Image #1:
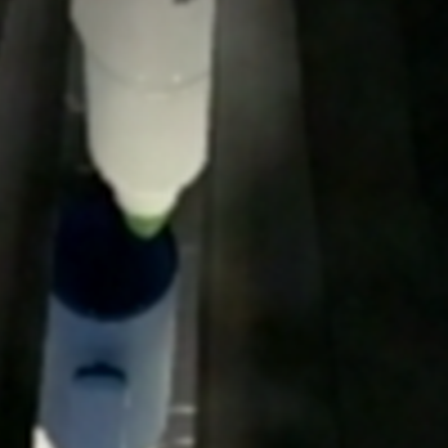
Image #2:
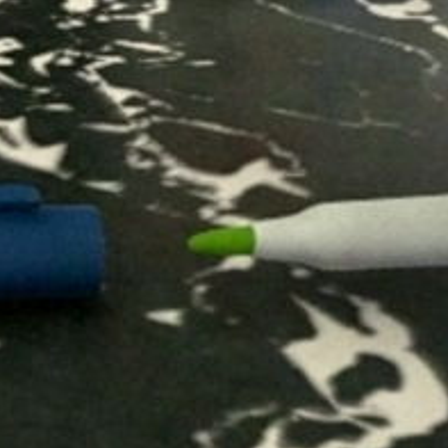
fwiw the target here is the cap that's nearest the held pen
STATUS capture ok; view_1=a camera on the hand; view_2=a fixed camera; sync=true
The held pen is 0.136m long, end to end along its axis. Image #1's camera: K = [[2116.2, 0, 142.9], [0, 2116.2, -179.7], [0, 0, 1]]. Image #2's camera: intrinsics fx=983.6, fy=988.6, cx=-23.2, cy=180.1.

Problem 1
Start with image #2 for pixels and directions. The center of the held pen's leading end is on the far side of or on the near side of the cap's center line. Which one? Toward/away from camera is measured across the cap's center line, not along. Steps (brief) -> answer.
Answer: Image #2: leading end at [188, 243], cap at [94, 250]
Image #1: leading end at [144, 227], cap at [109, 255]
Let g be the gap along the axis, d the offset away from image #2's camera, and s the offset downward in image #2
s ≈ -0.4 mm
In image #2 it looks 11.2 mm out along the axis: 0.98 g - 0.22 d = 11.2
In image #1 it looks 2.5 mm across the axis (right is positive): -0.88 d + 0.48 s = 2.5
Solving: g = 10.7 mm, d = -3.1 mm
=> Near side
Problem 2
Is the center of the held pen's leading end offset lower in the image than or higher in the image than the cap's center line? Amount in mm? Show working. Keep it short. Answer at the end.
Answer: Leading end at [188, 243], cap at [94, 250]
Gap along the axis ≈ 10.8 mm
Pushed straight in, it lands at [99, 246]
Its miss has a component of 3.7 px toward the top of the picture
Scale that way ≈ 8.41 px/mm
Offset = 3.7 / 8.41 = 0.4 mm
=> 0.4 mm higher
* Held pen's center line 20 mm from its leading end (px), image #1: [150, 119]
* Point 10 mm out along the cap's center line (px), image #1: [111, 206]
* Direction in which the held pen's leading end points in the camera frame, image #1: [-0.02, 0.51, 0.86]
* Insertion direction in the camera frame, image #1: [-0.03, 0.54, 0.84]
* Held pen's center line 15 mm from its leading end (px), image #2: [308, 237]
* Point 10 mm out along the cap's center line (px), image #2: [174, 248]
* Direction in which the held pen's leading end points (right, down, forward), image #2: [-0.99, 0.05, -0.10]
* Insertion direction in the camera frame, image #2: [-0.99, 0.02, -0.10]
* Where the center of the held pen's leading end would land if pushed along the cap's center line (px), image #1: [140, 280]
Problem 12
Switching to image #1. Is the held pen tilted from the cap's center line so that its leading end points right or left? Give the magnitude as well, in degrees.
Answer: 0 degrees
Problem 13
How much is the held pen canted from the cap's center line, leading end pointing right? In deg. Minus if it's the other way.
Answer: 0
